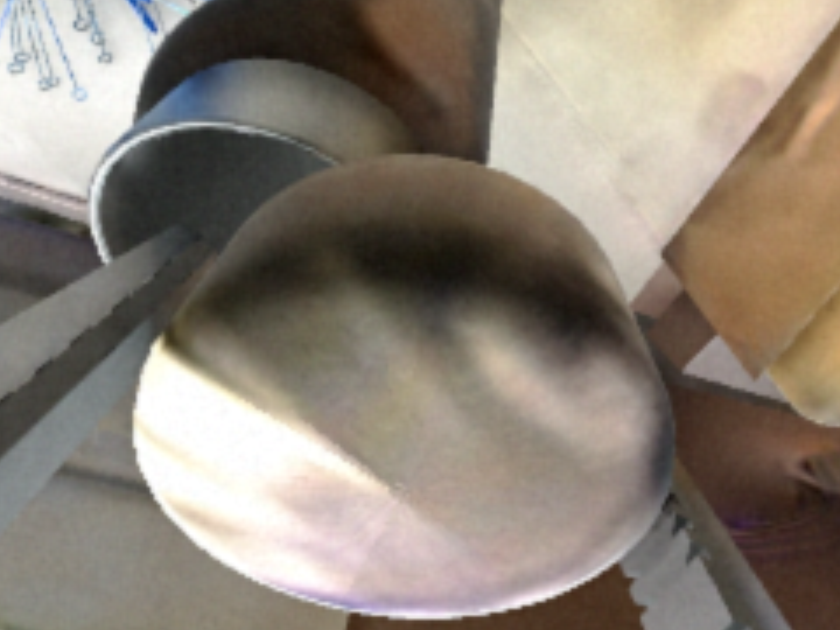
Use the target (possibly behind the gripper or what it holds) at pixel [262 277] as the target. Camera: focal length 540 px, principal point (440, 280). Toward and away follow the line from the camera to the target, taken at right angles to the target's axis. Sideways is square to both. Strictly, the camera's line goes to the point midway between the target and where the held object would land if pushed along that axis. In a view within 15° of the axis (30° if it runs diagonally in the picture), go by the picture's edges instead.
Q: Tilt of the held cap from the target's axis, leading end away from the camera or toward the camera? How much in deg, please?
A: 10° away

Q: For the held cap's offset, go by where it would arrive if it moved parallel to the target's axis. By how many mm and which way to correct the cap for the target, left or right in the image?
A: 29 mm left

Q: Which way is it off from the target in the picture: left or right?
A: Right
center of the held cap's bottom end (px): (417, 350)
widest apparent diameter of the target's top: 368 px
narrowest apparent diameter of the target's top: 237 px
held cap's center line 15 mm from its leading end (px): (410, 417)
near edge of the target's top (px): (289, 130)
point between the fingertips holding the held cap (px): (422, 367)
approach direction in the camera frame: [0.11, -0.67, 0.73]
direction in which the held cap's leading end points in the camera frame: [0.04, -0.54, 0.84]
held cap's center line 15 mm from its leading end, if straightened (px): (403, 428)
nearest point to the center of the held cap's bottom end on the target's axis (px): (246, 306)
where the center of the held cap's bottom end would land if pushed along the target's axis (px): (423, 318)
